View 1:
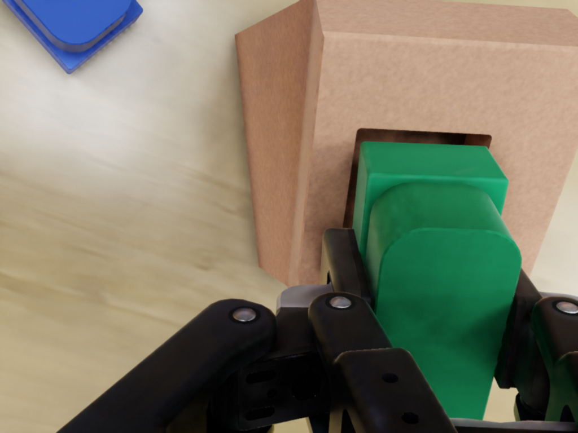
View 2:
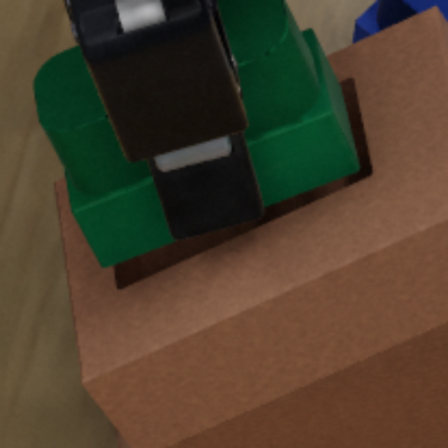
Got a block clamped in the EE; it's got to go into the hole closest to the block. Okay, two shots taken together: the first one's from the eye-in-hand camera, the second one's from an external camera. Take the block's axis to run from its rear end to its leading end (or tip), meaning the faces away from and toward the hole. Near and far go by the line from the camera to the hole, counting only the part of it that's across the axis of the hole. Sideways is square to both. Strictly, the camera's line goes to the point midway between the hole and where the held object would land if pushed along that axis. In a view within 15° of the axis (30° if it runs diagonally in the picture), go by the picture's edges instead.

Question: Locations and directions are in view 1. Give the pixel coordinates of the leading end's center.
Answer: (408, 252)
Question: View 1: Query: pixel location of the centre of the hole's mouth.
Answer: (402, 238)
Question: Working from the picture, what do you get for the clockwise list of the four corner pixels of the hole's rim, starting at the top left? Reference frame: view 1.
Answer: (357, 127), (492, 134), (438, 326), (328, 322)
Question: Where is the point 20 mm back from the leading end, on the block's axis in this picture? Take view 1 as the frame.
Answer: (420, 297)
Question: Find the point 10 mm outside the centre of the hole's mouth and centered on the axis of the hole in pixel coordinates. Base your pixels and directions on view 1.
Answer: (408, 261)
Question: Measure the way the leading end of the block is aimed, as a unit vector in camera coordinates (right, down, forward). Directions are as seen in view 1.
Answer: [0.01, -0.48, 0.88]
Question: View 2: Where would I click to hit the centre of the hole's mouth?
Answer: (235, 183)
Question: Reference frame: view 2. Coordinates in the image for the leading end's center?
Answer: (221, 176)
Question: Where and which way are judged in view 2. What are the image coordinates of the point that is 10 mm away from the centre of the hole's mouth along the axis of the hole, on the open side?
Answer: (215, 155)
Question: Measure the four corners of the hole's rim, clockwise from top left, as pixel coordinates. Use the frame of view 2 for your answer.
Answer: (102, 191), (353, 75), (373, 174), (117, 291)
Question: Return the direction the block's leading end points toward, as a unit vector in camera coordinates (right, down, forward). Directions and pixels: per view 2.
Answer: [0.35, 0.69, 0.63]
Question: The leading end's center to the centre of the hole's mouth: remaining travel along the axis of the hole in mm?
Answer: 4 mm
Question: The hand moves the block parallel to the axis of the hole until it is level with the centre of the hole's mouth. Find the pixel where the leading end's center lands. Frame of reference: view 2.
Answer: (230, 188)
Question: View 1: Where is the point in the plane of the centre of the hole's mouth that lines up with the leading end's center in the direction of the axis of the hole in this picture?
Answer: (405, 242)
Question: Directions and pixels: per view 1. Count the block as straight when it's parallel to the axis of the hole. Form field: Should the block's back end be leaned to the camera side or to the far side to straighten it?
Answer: The back end should be leaned 7° to the far side.
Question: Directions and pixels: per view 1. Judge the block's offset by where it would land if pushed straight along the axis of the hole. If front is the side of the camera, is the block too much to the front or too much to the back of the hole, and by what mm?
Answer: Too much to the back, 2 mm.
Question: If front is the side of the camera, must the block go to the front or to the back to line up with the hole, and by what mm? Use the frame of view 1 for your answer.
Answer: To the front, 2 mm.
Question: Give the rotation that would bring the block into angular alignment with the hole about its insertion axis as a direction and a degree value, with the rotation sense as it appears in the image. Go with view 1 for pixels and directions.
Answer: clockwise 2 deg
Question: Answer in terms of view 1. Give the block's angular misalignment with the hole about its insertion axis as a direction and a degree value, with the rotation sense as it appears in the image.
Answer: anticlockwise 2 deg
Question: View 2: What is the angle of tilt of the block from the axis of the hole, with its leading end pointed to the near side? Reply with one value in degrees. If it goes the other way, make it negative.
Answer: +1
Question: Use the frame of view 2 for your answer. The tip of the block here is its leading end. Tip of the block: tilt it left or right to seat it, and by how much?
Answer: Right by 7°
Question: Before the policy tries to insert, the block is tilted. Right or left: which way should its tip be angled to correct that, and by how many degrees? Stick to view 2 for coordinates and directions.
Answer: Right, 7 degrees
